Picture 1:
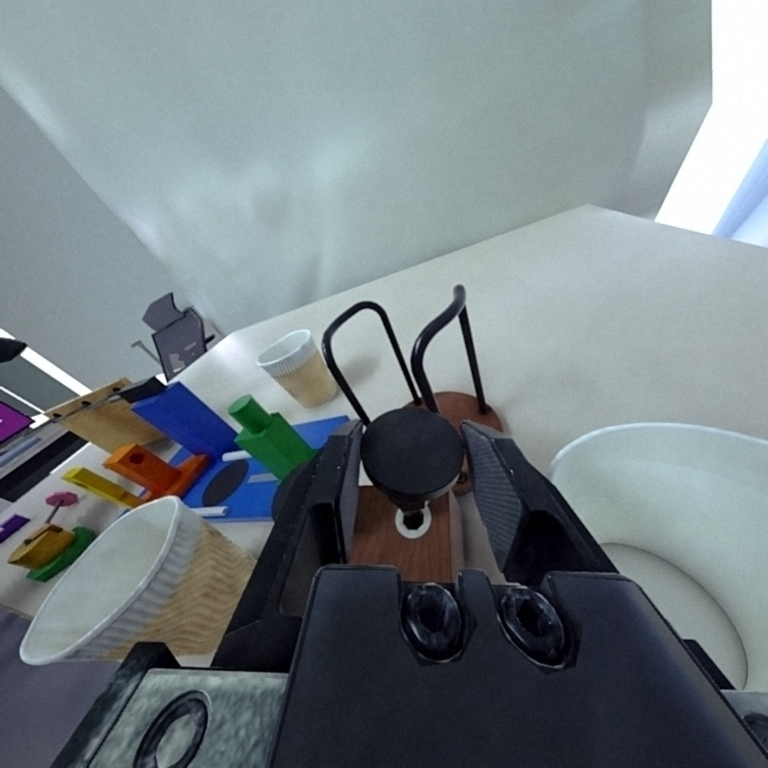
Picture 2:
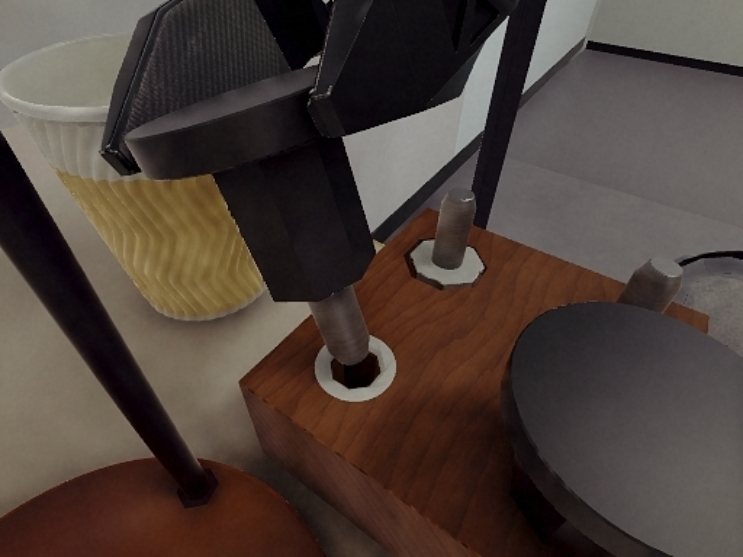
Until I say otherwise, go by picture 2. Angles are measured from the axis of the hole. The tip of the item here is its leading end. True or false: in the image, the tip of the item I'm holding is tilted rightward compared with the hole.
True
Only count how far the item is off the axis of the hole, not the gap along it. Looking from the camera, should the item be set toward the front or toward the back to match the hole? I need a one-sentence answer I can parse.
It should be set toward the back.
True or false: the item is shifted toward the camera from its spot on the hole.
True
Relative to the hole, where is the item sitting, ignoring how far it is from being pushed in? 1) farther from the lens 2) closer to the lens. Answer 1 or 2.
2
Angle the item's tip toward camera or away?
away
